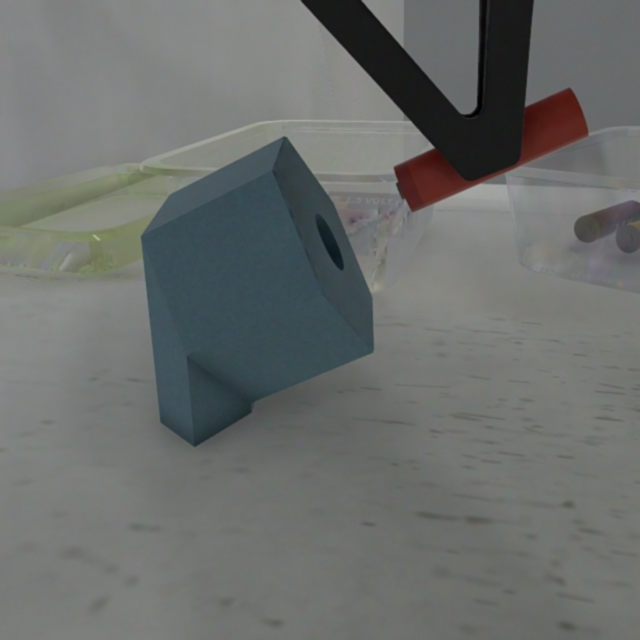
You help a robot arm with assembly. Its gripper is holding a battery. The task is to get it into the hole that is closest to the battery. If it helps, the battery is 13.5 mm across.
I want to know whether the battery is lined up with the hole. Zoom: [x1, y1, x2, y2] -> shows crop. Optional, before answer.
[280, 0, 640, 360]
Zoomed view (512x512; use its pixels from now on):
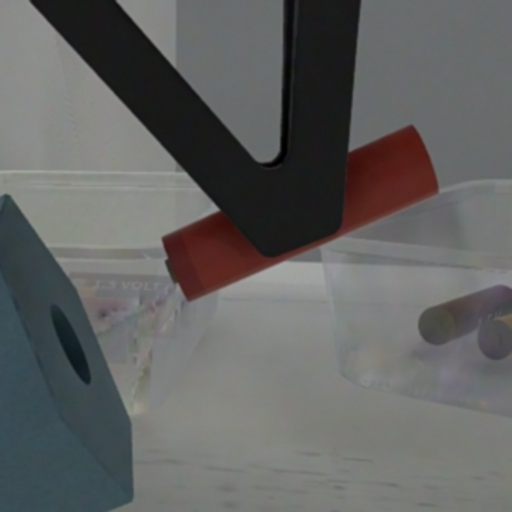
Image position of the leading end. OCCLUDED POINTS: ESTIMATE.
(169, 272)
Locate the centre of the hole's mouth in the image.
(70, 344)
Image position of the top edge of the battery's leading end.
(155, 238)
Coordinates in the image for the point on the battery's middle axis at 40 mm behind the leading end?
(373, 182)
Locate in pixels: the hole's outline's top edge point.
(52, 302)
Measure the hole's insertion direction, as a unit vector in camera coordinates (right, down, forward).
[-0.89, 0.38, 0.25]
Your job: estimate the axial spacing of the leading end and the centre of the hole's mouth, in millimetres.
22.8 mm
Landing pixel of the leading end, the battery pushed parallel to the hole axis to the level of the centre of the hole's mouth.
(63, 322)
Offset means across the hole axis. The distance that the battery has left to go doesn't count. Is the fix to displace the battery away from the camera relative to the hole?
No
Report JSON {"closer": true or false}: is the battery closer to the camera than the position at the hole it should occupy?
{"closer": false}
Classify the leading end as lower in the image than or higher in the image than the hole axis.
Higher
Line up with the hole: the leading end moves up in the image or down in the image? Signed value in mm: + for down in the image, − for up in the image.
4.5
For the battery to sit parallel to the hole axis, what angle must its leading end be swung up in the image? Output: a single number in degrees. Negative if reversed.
-1
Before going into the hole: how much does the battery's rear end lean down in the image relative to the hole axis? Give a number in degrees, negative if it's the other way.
1
